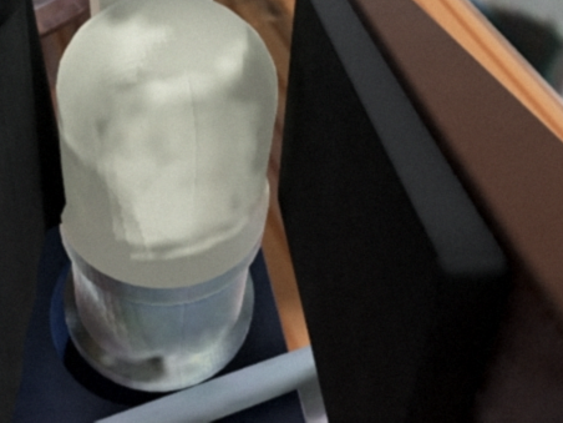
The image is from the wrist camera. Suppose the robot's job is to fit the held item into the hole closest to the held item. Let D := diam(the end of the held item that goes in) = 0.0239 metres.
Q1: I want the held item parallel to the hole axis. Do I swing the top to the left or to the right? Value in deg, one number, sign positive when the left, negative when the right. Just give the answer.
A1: -0.8
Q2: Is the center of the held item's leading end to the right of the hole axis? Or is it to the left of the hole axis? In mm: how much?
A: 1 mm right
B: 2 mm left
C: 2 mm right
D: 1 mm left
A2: C
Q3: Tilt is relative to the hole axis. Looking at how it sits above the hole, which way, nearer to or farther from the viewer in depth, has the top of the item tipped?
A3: Away from the viewer
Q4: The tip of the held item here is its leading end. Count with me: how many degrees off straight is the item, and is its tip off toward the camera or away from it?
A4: 9.6 degrees, toward the camera.
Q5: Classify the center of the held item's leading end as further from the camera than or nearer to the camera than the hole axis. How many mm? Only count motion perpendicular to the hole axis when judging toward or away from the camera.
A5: Nearer, 2 mm
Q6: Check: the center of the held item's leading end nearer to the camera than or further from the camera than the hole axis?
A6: Nearer
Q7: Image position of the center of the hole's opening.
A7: (143, 306)
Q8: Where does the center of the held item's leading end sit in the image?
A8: (159, 296)
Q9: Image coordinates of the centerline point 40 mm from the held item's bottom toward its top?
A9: (169, 52)
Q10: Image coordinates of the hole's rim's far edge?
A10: (148, 223)
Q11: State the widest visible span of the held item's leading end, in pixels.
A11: 187 px
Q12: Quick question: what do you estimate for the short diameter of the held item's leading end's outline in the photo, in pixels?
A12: 169 px
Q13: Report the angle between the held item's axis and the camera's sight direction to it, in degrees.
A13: 31.6°
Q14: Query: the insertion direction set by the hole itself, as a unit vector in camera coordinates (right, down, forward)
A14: [-0.06, 0.66, 0.75]
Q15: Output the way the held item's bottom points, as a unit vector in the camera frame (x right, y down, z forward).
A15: [-0.05, 0.78, 0.63]
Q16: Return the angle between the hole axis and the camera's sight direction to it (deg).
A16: 21.2°
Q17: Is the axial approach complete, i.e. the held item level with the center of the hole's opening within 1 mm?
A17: No
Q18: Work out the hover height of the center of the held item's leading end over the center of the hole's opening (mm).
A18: 8 mm
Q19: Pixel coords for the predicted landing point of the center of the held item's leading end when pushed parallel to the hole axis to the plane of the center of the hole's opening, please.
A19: (157, 318)
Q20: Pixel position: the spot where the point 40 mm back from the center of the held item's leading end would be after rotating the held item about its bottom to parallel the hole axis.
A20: (173, 106)
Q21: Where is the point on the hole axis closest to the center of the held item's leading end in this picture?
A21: (143, 284)
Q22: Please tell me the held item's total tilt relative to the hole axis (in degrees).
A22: 9.6°
